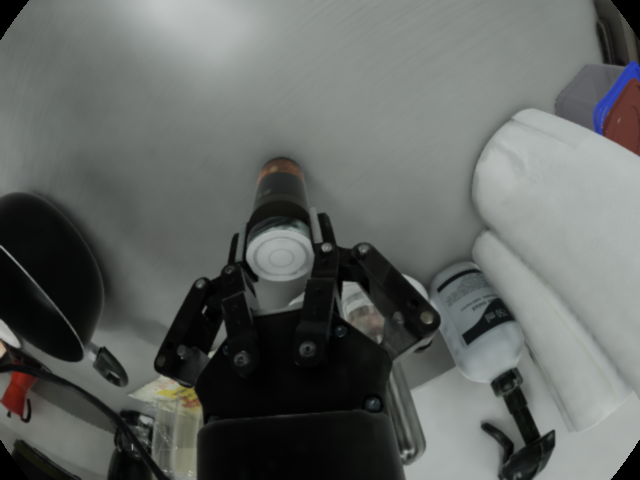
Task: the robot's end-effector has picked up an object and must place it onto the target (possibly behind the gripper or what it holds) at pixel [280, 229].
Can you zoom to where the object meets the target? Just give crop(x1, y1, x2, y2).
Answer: crop(210, 180, 330, 300)
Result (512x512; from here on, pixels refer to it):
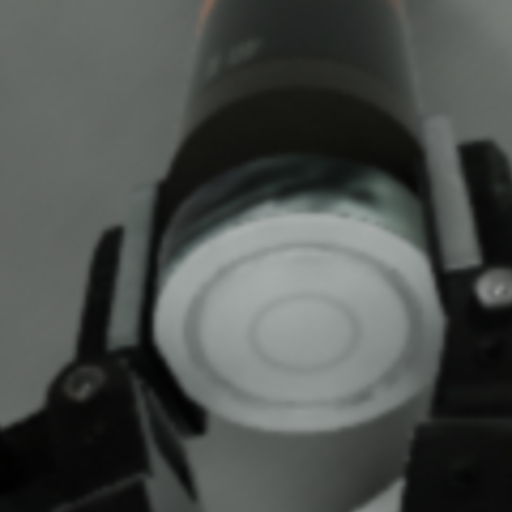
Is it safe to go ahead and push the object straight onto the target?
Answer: No. Tilt the object's rear end 2° to the left and 5° nearer to the camera, pivoting on its leading end. Shift the object 5 mm nearer to the camera. Then guide it straight on.
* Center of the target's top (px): [300, 210]
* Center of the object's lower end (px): [301, 270]
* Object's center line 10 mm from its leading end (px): [303, 320]
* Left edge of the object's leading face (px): [159, 273]
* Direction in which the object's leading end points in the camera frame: [-0.15, -0.66, 0.74]
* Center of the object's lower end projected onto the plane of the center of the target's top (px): [301, 238]
